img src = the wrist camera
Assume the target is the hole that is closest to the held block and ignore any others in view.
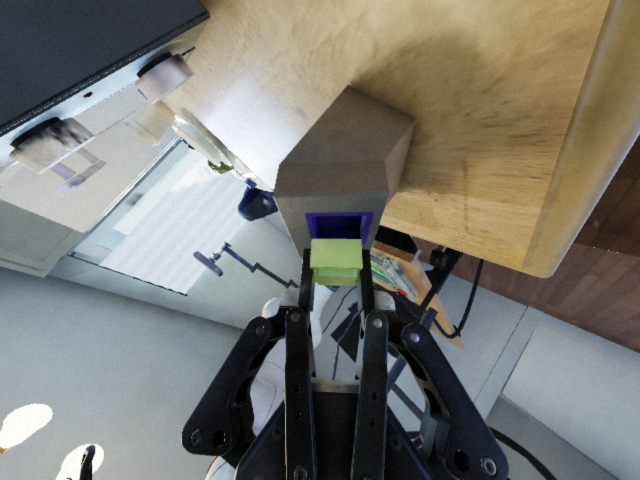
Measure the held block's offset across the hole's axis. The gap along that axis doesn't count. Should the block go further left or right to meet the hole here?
right
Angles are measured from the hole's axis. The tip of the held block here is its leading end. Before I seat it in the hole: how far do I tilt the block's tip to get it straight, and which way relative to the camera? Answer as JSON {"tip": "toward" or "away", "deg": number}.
{"tip": "away", "deg": 4}
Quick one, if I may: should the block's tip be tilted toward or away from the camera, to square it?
Away
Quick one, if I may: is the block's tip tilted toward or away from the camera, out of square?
Toward
